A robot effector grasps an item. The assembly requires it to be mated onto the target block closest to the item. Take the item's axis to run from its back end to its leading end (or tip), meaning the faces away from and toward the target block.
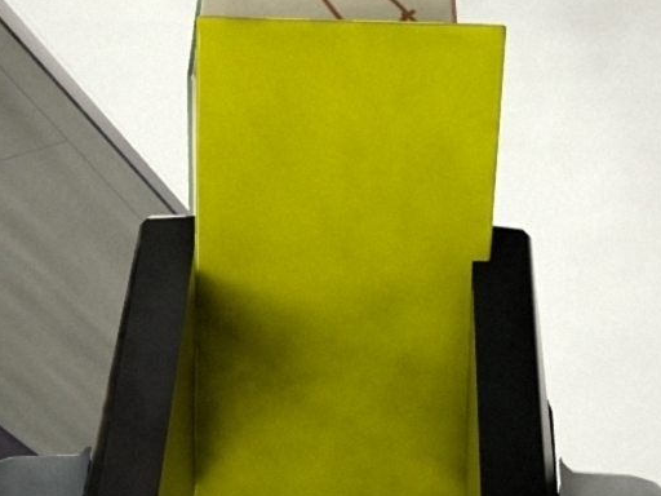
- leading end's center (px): [343, 246]
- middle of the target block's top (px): [317, 170]
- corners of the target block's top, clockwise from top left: [184, 75], [465, 93], [430, 251], [187, 238]
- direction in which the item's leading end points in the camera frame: [0.01, -0.61, 0.79]
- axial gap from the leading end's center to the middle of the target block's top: 13 mm
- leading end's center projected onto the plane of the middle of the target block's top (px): [345, 159]
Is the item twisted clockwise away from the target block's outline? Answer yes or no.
No
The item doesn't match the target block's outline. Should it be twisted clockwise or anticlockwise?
clockwise
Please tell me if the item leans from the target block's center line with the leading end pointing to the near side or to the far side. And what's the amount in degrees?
10 degrees to the far side
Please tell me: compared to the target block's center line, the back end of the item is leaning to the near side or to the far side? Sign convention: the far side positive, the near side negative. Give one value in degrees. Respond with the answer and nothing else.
-10
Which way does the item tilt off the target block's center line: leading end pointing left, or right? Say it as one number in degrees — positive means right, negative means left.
1
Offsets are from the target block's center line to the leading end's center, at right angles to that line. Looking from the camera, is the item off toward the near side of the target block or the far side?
Near side
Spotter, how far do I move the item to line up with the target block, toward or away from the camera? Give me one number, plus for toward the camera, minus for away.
-2 mm
